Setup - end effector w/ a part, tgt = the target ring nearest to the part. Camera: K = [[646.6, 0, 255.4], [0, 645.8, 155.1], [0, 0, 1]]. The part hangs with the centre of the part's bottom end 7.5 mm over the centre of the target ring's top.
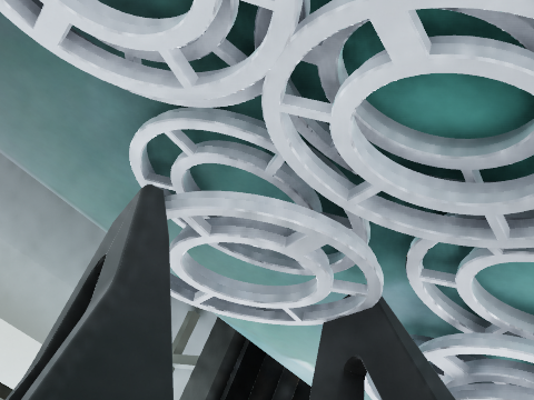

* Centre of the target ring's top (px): [243, 206]
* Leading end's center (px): [252, 255]
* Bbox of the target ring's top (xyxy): [129, 119, 367, 276]
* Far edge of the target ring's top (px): [223, 253]
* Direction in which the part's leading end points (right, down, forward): [0.17, -0.82, 0.55]
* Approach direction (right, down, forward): [0.38, -0.76, 0.53]
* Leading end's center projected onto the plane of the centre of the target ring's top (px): [266, 225]
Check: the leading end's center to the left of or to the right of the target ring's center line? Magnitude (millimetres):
6.1 mm right
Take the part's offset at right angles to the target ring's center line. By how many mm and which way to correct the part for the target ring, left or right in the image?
6.1 mm left
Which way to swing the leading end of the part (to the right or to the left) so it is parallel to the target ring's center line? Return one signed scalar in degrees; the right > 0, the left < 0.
12.1
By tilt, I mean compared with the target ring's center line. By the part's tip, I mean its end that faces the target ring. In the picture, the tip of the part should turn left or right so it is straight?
right
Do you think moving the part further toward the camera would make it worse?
No
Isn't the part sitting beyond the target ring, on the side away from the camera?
Yes
